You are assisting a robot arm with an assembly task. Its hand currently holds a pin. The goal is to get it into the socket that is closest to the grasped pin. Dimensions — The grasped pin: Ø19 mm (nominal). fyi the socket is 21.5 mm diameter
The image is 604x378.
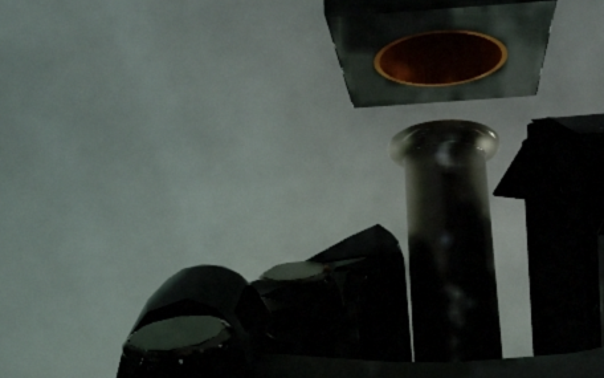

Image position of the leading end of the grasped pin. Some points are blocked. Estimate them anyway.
(443, 140)
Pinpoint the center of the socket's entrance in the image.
(440, 60)
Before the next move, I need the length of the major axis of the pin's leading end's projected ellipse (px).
113 px
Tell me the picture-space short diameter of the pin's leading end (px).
44 px
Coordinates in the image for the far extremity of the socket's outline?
(441, 83)
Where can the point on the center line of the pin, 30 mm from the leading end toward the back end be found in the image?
(455, 315)
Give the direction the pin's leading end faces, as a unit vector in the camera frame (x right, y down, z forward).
[-0.04, -0.94, 0.33]
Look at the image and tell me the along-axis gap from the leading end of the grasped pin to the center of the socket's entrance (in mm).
15.4 mm
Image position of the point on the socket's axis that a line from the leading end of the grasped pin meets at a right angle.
(445, 143)
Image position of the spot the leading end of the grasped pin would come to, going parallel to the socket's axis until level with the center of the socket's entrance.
(438, 56)
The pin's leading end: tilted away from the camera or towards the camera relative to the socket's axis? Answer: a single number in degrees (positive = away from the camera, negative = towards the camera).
4
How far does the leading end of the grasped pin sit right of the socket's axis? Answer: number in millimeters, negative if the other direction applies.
-0.4
